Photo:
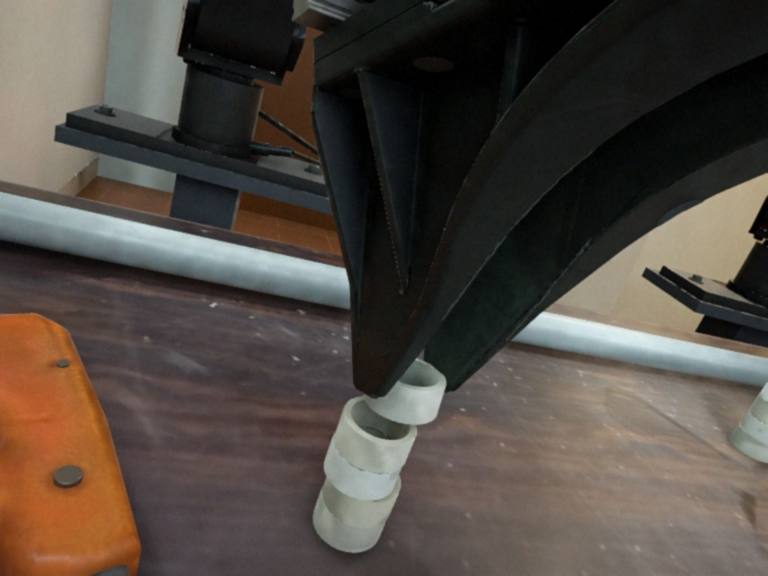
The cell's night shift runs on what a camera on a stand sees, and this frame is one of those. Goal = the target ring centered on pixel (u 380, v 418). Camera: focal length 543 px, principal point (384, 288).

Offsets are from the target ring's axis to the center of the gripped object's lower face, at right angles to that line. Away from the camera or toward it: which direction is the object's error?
Away from the camera.
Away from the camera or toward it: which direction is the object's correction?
Toward the camera.
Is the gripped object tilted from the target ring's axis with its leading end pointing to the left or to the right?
Right
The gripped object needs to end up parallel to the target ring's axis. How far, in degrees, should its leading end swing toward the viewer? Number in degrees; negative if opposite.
-4
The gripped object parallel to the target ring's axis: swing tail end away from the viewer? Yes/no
No
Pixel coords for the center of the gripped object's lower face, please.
(400, 403)
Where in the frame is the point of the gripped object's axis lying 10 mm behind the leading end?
(409, 372)
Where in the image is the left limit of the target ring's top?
(345, 404)
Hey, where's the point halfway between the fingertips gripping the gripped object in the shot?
(422, 397)
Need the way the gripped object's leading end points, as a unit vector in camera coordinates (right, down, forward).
[-0.24, 0.93, 0.28]
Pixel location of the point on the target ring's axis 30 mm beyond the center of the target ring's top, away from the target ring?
(416, 324)
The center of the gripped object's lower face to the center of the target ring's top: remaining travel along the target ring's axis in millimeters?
3.4 mm
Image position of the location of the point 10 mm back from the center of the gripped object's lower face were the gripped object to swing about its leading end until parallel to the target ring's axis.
(411, 374)
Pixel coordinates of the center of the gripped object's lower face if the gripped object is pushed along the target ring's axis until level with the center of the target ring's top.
(396, 413)
